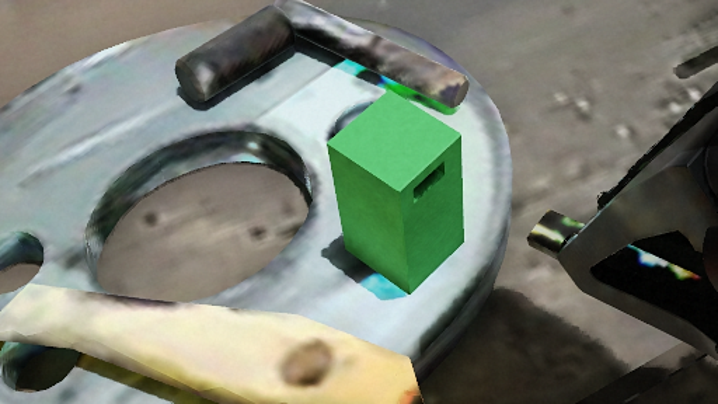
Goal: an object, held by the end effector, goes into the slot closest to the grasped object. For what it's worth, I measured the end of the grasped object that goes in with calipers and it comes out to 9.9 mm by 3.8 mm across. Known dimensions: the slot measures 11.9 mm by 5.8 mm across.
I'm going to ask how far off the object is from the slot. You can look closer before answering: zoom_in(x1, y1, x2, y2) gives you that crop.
zoom_in(360, 50, 620, 310)
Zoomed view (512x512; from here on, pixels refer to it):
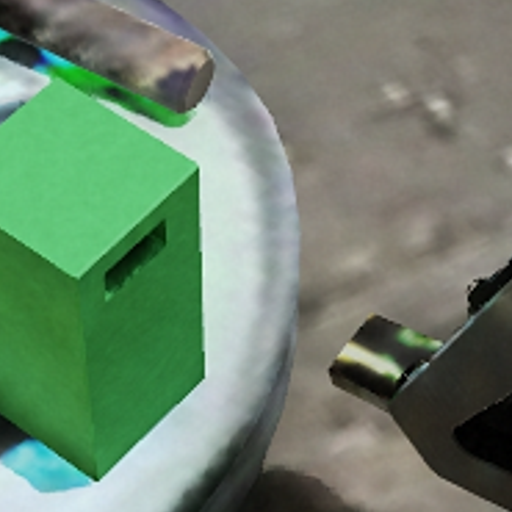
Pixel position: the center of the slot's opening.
(135,259)
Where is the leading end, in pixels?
(351,348)
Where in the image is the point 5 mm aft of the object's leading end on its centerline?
(385,364)
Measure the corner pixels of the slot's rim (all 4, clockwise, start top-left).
(103,274), (165,217), (166,245), (105,302)
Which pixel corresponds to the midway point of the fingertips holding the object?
(467,384)
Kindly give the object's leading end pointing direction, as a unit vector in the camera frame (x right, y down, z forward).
[-0.72, -0.37, 0.58]
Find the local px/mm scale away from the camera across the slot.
3.4
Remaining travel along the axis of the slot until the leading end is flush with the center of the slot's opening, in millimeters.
30.6 mm
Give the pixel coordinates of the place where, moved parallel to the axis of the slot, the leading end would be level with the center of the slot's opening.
(159,225)
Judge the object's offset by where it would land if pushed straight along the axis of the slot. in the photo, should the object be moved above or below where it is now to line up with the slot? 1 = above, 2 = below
2
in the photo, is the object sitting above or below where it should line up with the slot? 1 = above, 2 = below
1
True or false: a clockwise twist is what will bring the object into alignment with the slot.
True
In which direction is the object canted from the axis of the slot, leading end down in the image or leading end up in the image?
down
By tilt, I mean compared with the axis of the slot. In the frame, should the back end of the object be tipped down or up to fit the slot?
down
